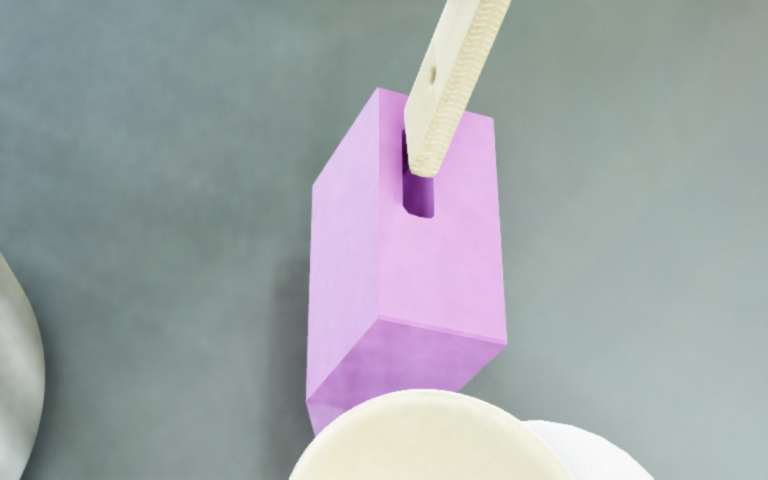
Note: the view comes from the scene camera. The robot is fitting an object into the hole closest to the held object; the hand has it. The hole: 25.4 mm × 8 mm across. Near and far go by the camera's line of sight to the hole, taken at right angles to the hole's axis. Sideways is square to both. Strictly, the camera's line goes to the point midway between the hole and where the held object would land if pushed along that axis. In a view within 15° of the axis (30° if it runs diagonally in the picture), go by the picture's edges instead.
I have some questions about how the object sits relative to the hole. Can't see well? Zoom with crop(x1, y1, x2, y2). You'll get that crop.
crop(260, 0, 600, 340)
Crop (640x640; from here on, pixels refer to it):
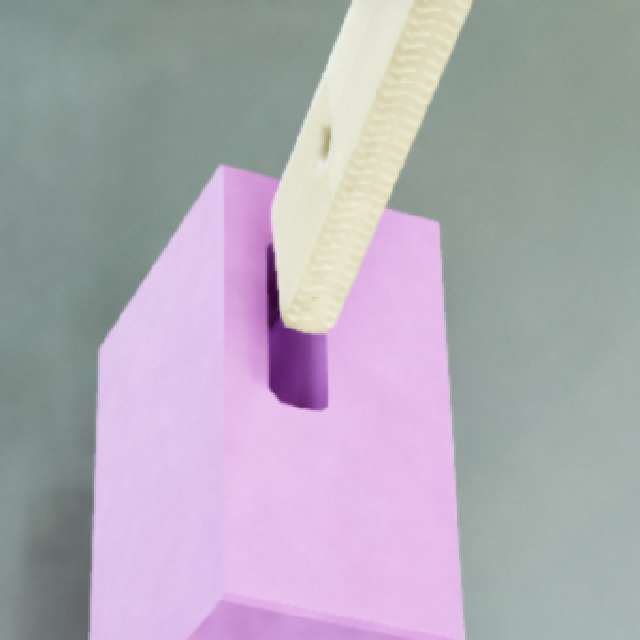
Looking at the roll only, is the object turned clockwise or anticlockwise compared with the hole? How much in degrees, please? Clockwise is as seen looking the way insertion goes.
1 degree clockwise
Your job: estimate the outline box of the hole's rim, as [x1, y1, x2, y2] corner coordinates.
[266, 236, 328, 414]
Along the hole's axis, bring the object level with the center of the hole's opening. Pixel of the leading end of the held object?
(268, 314)
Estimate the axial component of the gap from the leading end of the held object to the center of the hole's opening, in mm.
8.5
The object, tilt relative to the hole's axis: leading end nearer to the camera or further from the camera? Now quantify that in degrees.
7 degrees nearer
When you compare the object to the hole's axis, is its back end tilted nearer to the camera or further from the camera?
further
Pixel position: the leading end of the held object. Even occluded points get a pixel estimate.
(296, 276)
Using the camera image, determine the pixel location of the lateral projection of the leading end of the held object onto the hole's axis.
(325, 286)
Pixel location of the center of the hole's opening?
(297, 324)
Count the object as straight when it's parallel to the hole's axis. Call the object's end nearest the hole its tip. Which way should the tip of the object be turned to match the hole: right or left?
Left
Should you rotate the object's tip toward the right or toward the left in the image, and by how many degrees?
Toward the left, 10°
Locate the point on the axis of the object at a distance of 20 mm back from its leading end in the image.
(350, 154)
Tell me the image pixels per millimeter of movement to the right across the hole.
8.0
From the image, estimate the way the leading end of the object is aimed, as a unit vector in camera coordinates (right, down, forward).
[-0.30, 0.67, 0.68]
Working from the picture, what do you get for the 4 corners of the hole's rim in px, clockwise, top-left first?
(266, 236), (323, 251), (328, 414), (269, 400)
